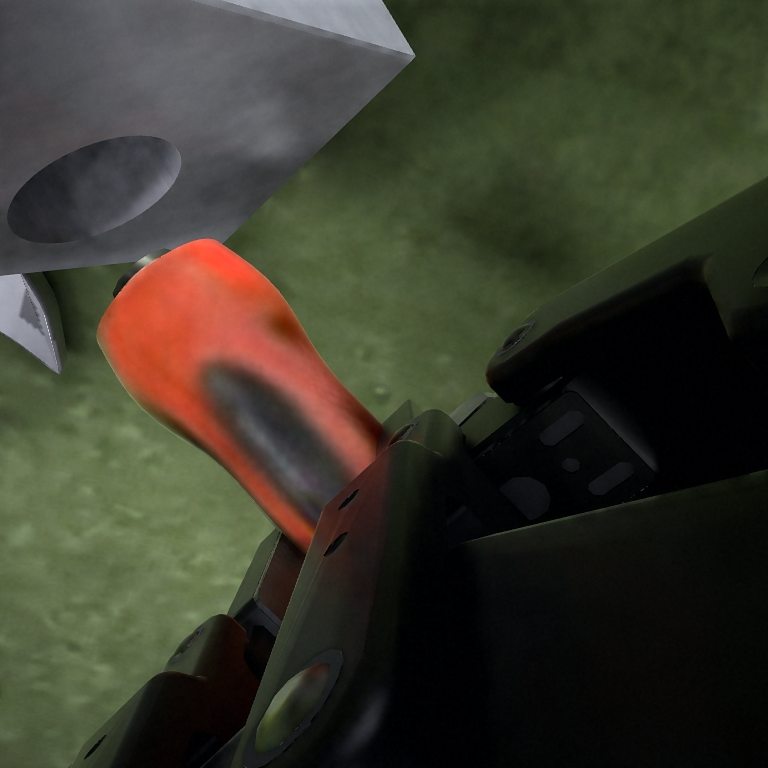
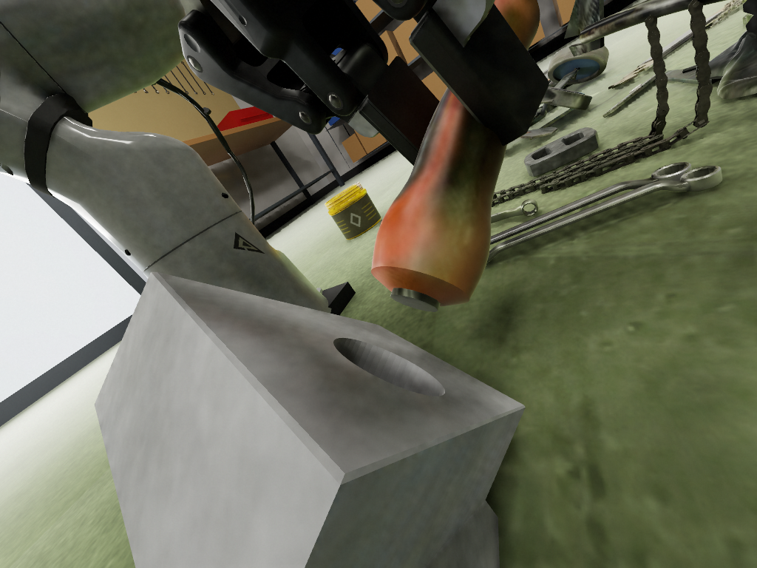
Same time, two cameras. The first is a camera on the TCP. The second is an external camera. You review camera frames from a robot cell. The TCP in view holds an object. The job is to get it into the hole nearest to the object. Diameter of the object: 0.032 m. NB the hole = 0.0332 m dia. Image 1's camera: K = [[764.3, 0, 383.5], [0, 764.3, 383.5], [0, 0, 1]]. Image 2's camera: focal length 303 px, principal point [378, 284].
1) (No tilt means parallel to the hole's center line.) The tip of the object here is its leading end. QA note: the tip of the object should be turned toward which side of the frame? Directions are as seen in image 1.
Right
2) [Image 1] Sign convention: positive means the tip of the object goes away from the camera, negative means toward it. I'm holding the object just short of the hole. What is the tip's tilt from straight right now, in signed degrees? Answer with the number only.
3
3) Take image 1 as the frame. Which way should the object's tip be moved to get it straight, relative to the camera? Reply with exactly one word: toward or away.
toward
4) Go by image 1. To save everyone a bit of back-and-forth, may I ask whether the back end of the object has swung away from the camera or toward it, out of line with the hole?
Toward
